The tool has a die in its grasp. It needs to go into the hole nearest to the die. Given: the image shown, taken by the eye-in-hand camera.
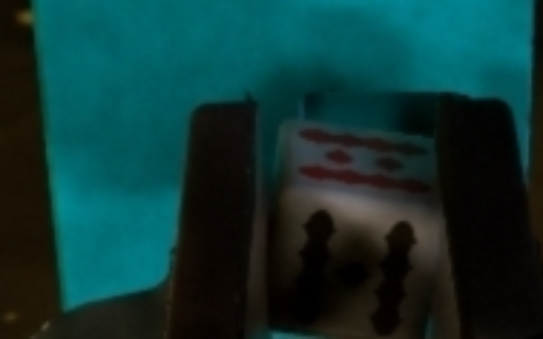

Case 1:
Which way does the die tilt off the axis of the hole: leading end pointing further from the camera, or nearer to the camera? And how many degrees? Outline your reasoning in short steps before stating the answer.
If it were straight, the die would be seen about 35° from end-on
It's seen about 29° from end-on
Its back end leans 35 - 29 = 6° nearer to the camera, so its leading end points further from the camera
So: further, 6 degrees
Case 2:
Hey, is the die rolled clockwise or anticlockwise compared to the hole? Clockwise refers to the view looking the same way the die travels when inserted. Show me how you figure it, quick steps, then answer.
Across its leading end, its midline runs from [269, 182] to [429, 204]
Matched to the hole, that would run from [268, 194] to [430, 192]
So it's rolled about 10° clockwise
So: clockwise
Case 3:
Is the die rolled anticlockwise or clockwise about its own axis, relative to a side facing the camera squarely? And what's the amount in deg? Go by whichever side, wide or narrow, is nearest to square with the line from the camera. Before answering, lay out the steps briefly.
Across its leading end, its midline runs from [269, 182] to [429, 204]
Square to the camera, that would run from [268, 194] to [430, 192]
So it's rolled about 10° clockwise
So: clockwise, 10 degrees
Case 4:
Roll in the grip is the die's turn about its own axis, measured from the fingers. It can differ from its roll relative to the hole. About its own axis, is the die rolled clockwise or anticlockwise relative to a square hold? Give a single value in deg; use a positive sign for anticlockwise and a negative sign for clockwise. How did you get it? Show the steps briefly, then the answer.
Across its leading end, its midline runs from [269, 182] to [429, 204]
Square in the fingers, that would run from [269, 195] to [430, 191]
So it's rolled about 11° clockwise
So: -11
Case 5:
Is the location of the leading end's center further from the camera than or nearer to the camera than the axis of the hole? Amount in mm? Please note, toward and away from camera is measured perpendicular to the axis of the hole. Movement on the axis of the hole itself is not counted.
nearer, 2.2 mm
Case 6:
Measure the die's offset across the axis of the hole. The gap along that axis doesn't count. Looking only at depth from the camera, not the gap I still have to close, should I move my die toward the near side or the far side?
Toward the far side.
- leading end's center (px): [350, 193]
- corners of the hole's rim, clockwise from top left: [298, 93], [475, 93], [471, 235], [302, 235]
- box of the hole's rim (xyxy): [298, 93, 475, 235]
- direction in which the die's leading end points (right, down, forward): [-0.06, -0.47, 0.88]
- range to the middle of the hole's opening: 22.7 cm
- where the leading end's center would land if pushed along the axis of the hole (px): [351, 147]
